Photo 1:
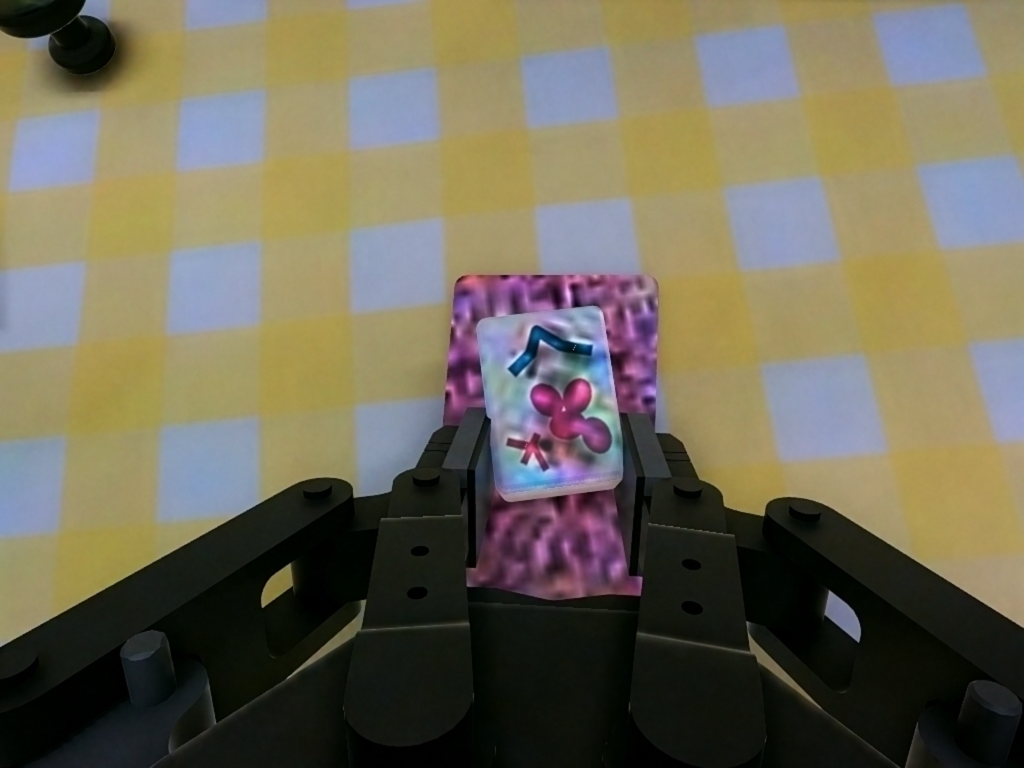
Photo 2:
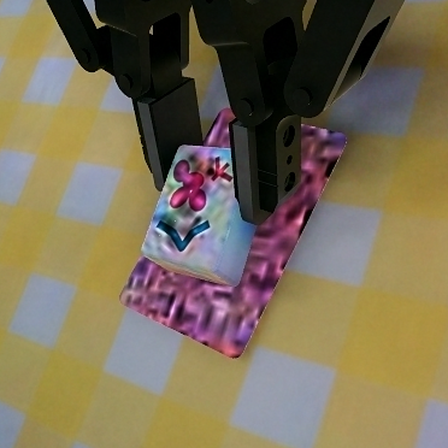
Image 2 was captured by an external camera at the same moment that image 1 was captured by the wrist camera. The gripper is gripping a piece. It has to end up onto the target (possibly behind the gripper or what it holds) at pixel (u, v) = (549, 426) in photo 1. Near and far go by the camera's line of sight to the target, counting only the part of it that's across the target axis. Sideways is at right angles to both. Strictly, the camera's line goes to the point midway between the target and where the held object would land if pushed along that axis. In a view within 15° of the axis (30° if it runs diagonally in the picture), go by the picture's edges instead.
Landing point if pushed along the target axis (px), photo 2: (224, 228)
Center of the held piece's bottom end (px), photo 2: (220, 224)
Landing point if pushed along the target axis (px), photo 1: (549, 417)
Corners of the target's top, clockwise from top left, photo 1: (455, 269), (658, 274), (659, 610), (427, 595)
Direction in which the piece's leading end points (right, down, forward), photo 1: [0.06, 0.27, 0.96]
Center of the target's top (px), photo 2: (226, 222)
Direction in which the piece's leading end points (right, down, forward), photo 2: [0.47, 0.32, 0.82]
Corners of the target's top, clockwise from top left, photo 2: (218, 104), (350, 134), (236, 366), (116, 301)
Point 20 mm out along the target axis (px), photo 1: (548, 409)
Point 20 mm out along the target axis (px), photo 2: (203, 200)
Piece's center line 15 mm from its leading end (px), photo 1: (549, 400)
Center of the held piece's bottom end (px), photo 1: (549, 414)
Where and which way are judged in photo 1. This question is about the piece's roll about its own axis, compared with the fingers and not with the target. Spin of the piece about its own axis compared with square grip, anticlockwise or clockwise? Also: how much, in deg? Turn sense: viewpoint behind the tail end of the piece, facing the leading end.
9° anticlockwise
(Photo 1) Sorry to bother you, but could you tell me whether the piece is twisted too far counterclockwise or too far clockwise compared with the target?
Counterclockwise
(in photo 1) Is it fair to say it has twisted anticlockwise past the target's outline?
Yes
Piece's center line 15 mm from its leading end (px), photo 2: (201, 208)
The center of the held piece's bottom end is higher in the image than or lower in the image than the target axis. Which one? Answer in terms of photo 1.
Higher
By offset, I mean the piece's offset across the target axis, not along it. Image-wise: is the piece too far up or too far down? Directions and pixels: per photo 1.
Too far up
